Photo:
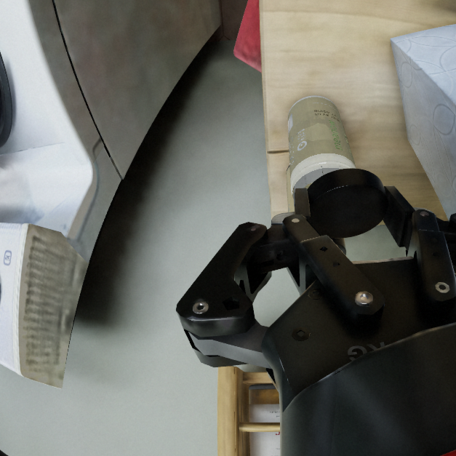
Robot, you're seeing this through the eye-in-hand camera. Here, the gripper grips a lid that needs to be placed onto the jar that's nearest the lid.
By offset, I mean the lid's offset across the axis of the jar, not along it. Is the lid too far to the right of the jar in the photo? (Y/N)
Y

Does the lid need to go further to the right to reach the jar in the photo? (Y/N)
N

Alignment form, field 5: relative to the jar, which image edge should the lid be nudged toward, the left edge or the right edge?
Left edge

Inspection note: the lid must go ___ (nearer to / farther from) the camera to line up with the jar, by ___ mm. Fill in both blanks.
Farther from, 6.0 mm

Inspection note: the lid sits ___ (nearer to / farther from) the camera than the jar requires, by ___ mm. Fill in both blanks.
Nearer to, 6.0 mm
